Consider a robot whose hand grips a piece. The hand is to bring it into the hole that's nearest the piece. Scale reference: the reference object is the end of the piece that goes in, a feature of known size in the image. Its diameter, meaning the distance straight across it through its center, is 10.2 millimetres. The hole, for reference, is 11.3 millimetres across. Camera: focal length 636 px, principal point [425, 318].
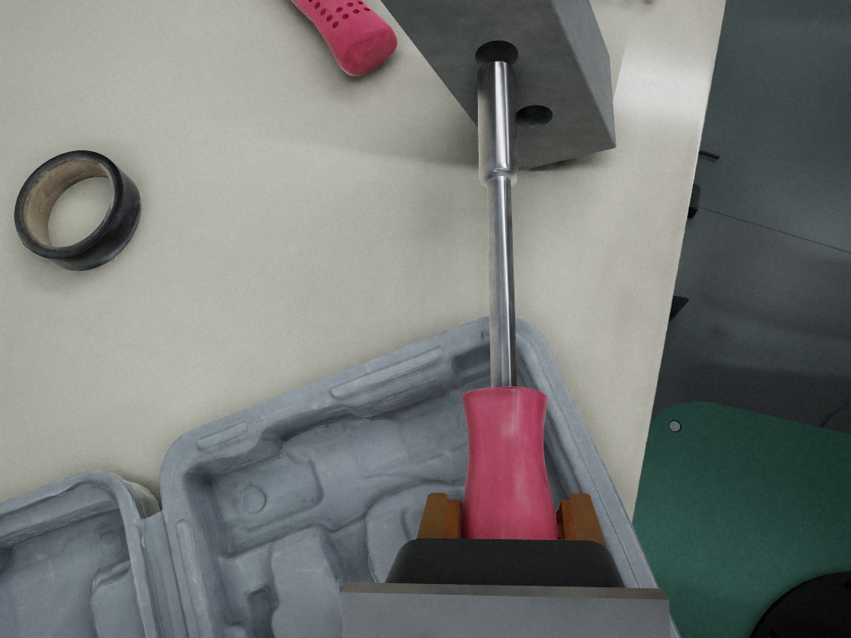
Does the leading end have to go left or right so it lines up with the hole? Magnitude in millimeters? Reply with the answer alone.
right, 0.3 mm

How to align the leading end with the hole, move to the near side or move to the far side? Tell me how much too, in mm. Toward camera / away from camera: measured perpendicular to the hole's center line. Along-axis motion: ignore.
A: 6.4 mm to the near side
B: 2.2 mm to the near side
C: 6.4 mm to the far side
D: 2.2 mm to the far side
A

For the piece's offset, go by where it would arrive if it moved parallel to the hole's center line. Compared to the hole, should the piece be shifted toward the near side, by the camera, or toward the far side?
Toward the near side, 6.4 mm.
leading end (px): [495, 72]

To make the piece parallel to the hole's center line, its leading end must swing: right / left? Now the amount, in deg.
right, 1 deg
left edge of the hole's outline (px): [475, 57]
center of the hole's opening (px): [496, 55]

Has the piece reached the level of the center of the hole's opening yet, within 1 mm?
yes
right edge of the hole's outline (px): [518, 54]
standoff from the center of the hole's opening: 0.2 mm
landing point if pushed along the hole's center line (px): [495, 71]
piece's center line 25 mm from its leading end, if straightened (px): [496, 153]
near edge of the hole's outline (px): [496, 40]

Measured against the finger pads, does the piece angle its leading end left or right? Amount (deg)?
0 deg

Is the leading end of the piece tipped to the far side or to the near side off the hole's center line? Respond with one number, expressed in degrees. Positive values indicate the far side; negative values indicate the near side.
0
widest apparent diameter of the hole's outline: 43 px
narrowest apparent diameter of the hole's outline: 30 px
